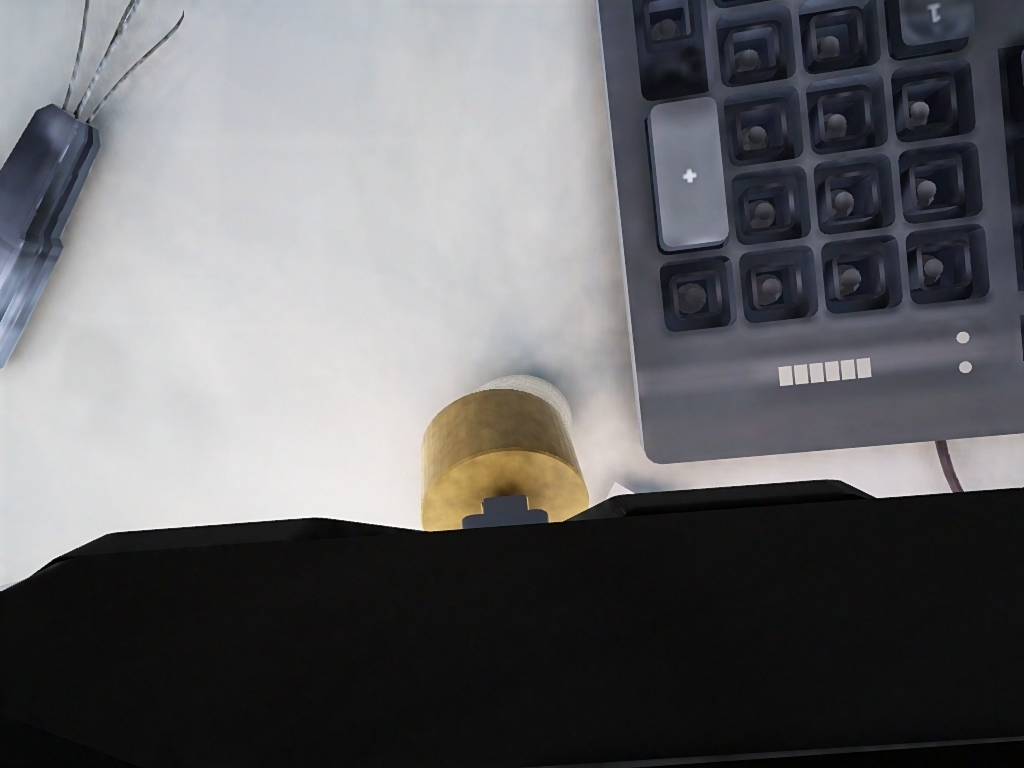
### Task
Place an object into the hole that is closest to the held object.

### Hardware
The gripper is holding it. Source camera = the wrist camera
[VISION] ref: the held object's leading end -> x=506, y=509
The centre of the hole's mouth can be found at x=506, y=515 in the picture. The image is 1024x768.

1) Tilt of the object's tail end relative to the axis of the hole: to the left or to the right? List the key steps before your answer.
Leading end at x=506, y=509
10 mm back along its center line: x=508, y=553
If it were straight, that would be at x=512, y=547
The difference has a component of 4.8 px to the left
At about 5.35 px/mm, that's 4.8 / 5.35 = 0.9 mm
Its tail end leans asin(0.9 / 10) = 5° that way, so its leading end points to the right
Final answer: Left

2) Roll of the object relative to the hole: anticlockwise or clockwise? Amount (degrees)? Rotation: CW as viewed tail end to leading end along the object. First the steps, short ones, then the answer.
Across its leading end, its midline runs from x=485, y=511 to x=527, y=507
Matched to the hole, that would run from x=485, y=511 to x=527, y=507
So it's rolled about 0°
Final answer: 0 deg

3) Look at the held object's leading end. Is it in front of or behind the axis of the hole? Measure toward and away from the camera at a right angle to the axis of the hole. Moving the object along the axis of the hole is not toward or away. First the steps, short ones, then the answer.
Leading end at x=506, y=509, hole at x=506, y=515
Gap along the axis ≈ 1.7 mm
Pushed straight in, it lands at x=505, y=503
Its miss has a component of 12.1 px toward the viewer
Scale that way ≈ 3.5 px/mm
Offset = 12.1 / 3.5 = 3.5 mm
Final answer: In front

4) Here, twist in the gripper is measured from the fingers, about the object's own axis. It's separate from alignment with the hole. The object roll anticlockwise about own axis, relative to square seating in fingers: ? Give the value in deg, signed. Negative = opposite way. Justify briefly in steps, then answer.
Across its leading end, its midline runs from x=485, y=511 to x=527, y=507
Square in the fingers, that would run from x=485, y=510 to x=527, y=507
So it's rolled about 1° anticlockwise
Final answer: 1

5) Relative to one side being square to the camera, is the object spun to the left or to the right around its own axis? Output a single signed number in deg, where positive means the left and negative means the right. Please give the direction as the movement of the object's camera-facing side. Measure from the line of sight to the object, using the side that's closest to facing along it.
3

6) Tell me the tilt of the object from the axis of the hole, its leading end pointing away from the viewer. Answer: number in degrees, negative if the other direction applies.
-9

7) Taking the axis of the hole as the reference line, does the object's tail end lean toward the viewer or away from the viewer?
Away

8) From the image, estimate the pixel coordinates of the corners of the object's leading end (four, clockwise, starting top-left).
x=482, y=498, x=526, y=494, x=529, y=519, x=487, y=523

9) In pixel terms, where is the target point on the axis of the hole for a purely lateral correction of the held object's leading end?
x=507, y=521
